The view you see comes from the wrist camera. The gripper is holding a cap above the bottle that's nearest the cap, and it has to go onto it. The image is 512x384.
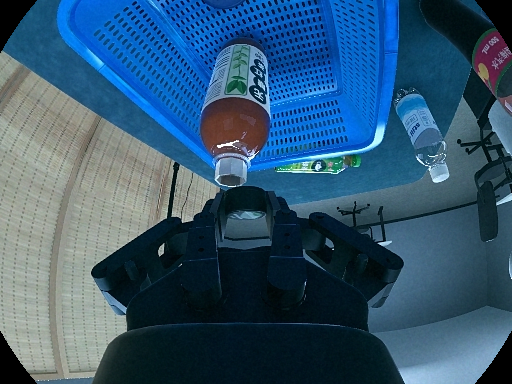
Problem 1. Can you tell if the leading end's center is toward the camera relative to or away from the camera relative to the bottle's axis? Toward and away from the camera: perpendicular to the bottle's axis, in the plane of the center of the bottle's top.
toward
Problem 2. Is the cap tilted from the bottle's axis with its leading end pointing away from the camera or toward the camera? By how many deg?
0°
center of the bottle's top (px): (230, 180)
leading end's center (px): (245, 193)
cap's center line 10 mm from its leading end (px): (245, 206)
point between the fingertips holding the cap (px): (245, 206)
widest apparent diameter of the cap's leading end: 41 px
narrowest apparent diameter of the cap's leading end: 15 px
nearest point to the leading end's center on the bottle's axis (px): (229, 196)
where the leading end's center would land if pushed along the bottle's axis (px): (245, 177)
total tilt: 4°
